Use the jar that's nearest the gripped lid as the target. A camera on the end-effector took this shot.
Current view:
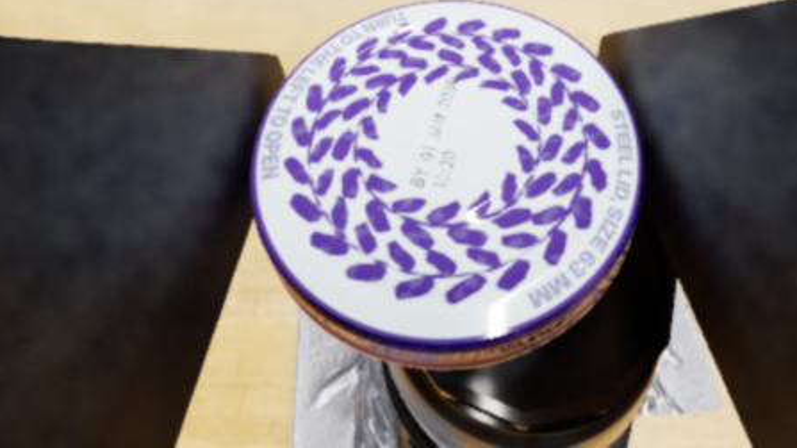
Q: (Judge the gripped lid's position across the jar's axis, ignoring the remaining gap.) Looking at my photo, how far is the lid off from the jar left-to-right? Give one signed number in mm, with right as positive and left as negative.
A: -16.3 mm
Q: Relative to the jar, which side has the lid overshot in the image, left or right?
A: Left
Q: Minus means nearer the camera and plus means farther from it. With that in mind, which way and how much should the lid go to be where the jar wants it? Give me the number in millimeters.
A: -6.7 mm
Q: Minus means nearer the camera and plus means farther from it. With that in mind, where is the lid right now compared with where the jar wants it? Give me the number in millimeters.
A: +6.7 mm
